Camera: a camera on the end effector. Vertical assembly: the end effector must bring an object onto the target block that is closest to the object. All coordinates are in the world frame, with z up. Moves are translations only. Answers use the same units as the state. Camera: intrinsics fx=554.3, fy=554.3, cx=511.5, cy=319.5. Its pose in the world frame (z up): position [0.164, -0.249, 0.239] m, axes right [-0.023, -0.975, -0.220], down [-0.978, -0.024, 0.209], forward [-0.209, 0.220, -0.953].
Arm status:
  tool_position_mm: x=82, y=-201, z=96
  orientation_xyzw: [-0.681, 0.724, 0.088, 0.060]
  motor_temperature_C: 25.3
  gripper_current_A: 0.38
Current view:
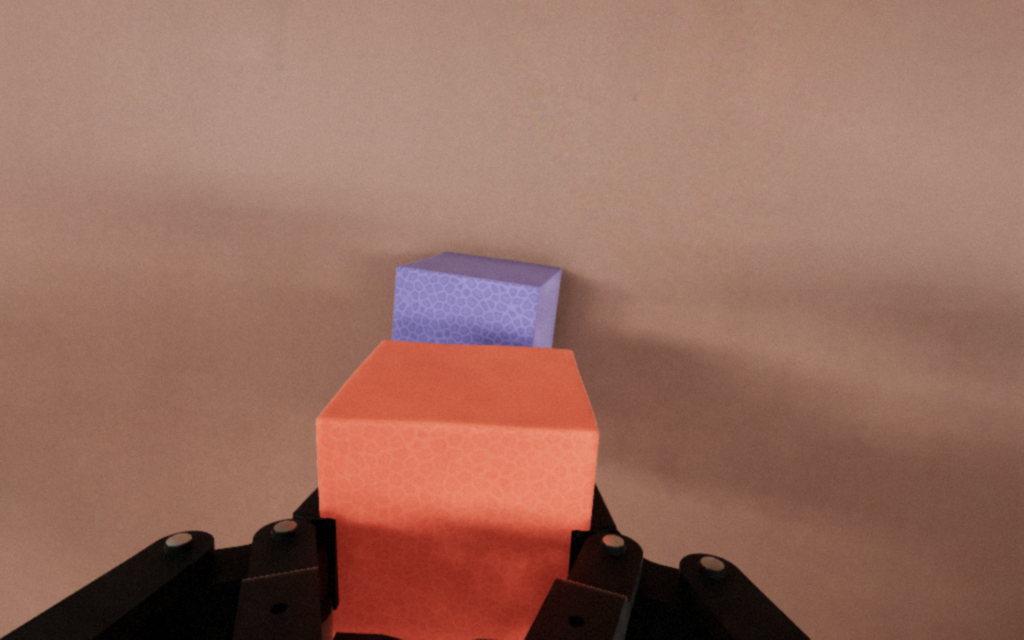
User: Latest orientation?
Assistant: [-0.681, 0.724, 0.088, 0.060]

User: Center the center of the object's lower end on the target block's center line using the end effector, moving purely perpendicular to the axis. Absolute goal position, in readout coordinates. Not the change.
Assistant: x=98, y=-182, z=96

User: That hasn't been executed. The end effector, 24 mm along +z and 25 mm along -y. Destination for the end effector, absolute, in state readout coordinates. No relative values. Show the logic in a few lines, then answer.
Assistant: Now at x=82, y=-201, z=96
Move by x=0, y=-25, z=24
x: 82 + 0 = 82
y: -201 - 25 = -226
z: 96 + 24 = 120
Final answer: x=82, y=-226, z=120
